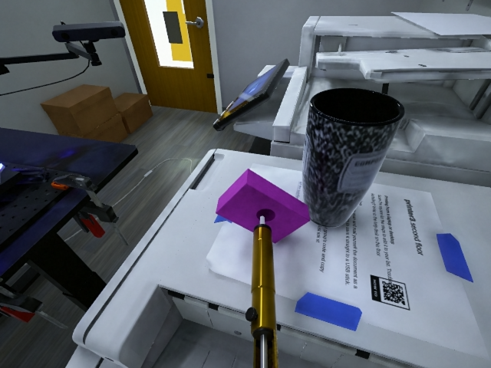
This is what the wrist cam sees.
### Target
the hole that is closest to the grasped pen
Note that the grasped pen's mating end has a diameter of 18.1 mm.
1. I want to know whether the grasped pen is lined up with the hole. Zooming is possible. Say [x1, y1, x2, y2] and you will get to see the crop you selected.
[210, 170, 310, 270]
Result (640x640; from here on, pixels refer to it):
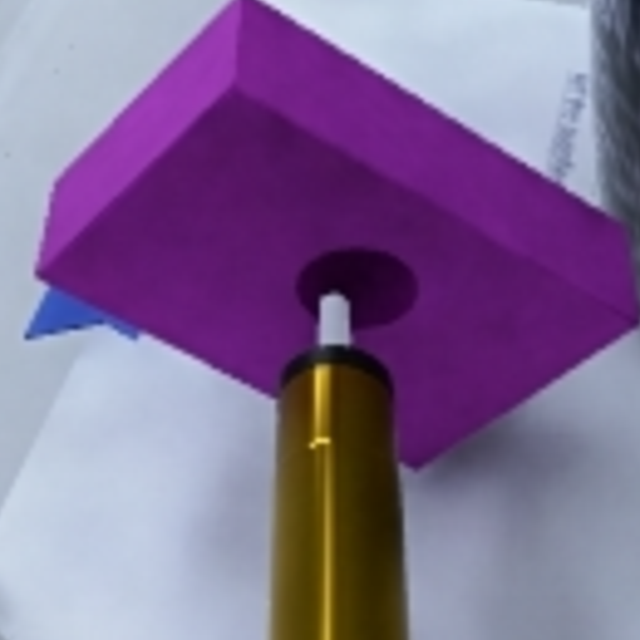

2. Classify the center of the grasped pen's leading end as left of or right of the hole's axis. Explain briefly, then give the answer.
Leading end at (333, 304), hole at (357, 289)
Gap along the axis ≈ 3.1 mm
Pushed straight in, it lands at (334, 290)
Its miss has a component of 23.0 px left
Scale that way ≈ 5.74 px/mm
Offset = 23.0 / 5.74 = 4.0 mm
So: Left

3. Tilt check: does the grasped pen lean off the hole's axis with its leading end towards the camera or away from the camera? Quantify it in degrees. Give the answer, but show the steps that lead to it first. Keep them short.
If it were straight, the grasped pen would be seen about 50° from end-on
It's seen about 41° from end-on
Its tail end leans 50 - 41 = 9° towards the camera, so its leading end points away from the camera
So: 9° away

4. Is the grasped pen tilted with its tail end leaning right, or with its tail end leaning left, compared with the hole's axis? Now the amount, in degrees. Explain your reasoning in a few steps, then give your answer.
Leading end at (333, 304)
50 mm back along its center line: (336, 530)
If it were straight, that would be at (328, 562)
The difference has a component of 8.2 px right
At about 6.78 px/mm, that's 8.2 / 6.78 = 1.2 mm
Its tail end leans asin(1.2 / 50) = 1° that way, so its leading end points left
So: 1° right

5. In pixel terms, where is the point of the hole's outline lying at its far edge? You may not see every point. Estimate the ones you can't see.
(356, 328)

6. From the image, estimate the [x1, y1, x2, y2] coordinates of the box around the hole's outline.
[296, 248, 418, 328]

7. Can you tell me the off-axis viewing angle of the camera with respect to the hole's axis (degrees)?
49
